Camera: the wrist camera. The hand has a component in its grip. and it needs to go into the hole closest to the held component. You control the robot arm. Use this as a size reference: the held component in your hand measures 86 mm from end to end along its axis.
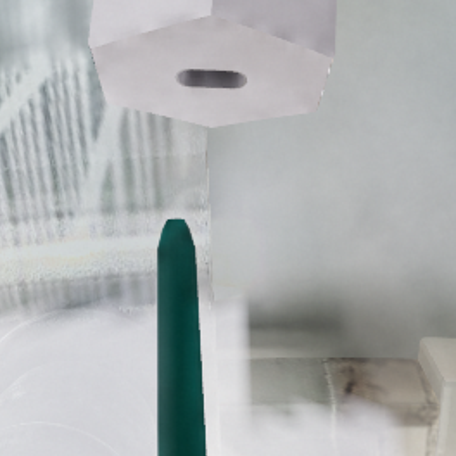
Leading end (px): (175, 219)
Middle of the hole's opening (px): (211, 79)
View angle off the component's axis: 79°
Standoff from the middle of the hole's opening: 1.9 cm
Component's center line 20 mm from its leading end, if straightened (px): (164, 419)
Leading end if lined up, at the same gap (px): (201, 233)
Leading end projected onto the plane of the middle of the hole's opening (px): (187, 58)
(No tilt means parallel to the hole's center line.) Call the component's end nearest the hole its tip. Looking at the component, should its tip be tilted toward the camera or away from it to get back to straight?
away
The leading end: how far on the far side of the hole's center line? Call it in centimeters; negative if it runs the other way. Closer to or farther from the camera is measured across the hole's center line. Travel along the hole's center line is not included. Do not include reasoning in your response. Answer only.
-0.5
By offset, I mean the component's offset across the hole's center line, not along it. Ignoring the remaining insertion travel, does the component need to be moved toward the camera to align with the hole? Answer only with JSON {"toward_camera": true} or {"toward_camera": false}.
{"toward_camera": false}
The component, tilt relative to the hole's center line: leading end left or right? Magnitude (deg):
Left, 5°
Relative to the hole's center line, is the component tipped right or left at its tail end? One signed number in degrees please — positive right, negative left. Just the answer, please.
+5
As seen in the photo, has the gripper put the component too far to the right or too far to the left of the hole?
It has put it too far to the left.
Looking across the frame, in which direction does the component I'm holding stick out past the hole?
To the left.
